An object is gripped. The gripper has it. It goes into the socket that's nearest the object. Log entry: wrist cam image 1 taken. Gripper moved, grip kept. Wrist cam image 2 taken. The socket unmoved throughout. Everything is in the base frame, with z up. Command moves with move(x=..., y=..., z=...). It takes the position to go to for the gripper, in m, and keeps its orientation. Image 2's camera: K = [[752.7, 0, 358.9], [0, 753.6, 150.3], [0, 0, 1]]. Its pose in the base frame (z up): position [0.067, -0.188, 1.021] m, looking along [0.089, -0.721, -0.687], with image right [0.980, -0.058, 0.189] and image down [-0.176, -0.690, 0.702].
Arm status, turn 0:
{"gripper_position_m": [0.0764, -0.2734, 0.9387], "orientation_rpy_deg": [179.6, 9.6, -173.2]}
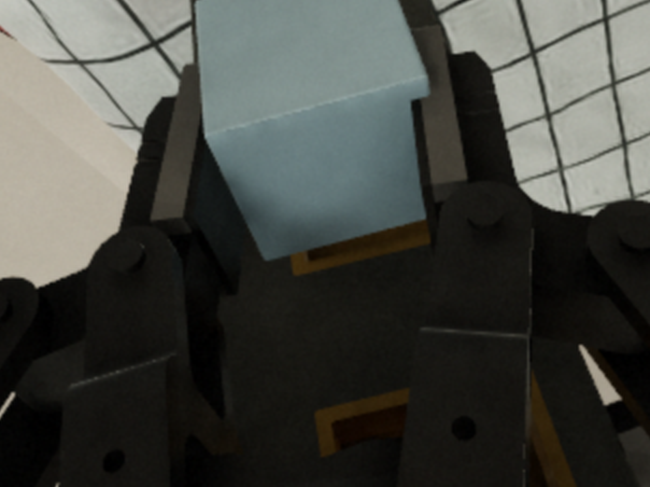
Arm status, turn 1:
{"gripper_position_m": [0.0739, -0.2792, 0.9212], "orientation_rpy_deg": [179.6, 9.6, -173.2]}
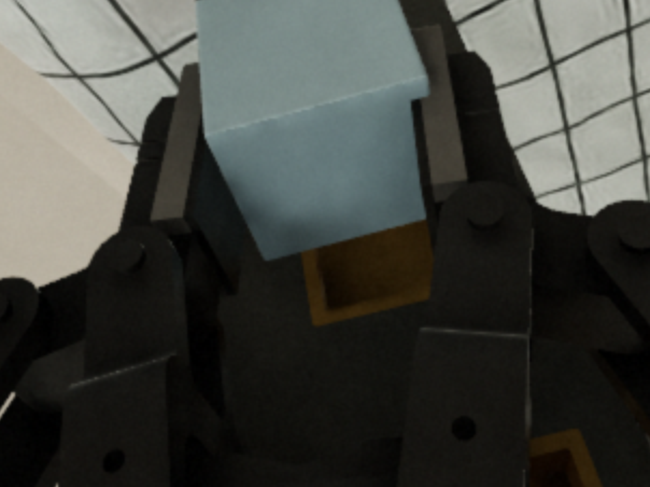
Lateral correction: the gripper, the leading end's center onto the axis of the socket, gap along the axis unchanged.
move(x=0.0828, y=-0.2785, z=0.9189)

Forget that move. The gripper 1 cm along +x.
move(x=0.0839, y=-0.2792, z=0.9212)

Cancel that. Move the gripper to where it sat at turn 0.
move(x=0.0764, y=-0.2734, z=0.9387)

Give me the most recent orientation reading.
[179.6, 9.6, -173.2]
